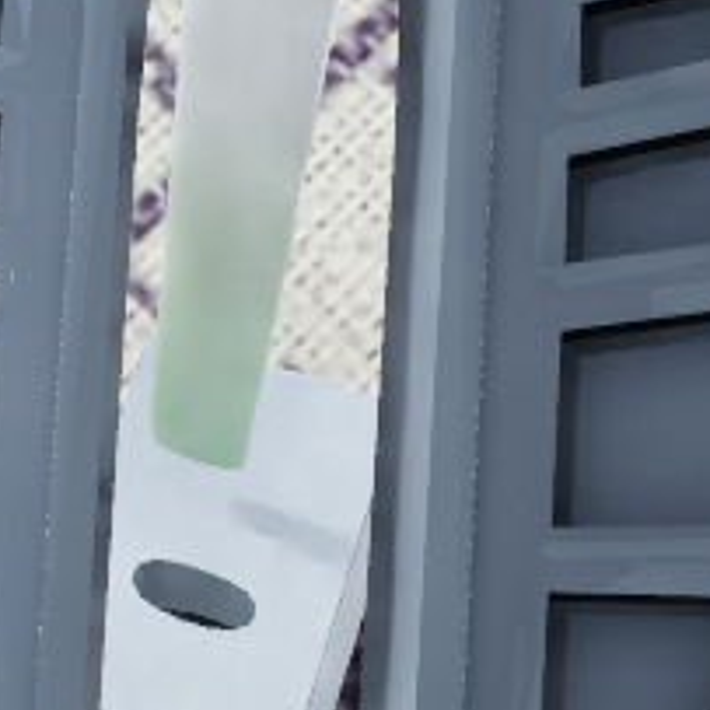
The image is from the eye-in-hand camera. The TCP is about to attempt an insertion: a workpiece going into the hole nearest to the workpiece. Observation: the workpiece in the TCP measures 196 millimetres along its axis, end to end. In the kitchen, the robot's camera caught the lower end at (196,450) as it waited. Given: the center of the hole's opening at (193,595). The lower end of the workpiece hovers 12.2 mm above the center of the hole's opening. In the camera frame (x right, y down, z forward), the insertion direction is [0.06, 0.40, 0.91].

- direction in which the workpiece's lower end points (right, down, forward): [-0.01, 0.40, 0.92]
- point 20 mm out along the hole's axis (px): (182,545)
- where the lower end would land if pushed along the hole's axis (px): (202,484)
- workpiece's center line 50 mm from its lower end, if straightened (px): (165,277)
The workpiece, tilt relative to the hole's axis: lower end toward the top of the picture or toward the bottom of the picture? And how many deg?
0°
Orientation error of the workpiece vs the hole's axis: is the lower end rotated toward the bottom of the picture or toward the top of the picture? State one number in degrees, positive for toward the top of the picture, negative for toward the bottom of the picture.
0
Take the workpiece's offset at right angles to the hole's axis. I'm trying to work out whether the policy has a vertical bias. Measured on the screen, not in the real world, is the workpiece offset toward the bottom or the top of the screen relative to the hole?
Top
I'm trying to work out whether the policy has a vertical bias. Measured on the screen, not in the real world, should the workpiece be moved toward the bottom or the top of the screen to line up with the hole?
Bottom
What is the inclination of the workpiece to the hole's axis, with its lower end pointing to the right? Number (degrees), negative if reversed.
-4
